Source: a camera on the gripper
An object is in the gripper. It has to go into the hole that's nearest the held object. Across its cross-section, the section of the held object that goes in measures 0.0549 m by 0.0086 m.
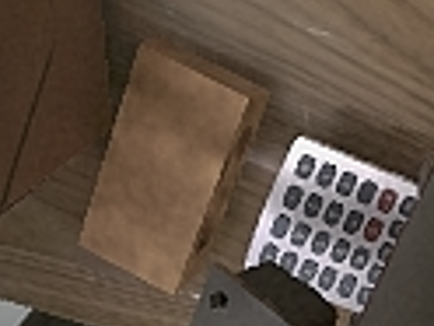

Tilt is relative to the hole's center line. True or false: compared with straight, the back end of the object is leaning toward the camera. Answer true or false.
false

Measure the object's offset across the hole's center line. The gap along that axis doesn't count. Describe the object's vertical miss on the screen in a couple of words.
Too far up

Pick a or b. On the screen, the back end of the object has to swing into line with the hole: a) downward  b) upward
a

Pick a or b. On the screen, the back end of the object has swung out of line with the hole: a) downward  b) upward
b

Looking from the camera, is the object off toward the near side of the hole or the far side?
Near side

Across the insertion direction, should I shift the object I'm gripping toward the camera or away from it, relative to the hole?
I should shift it away from the camera.

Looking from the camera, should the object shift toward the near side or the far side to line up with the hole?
Far side
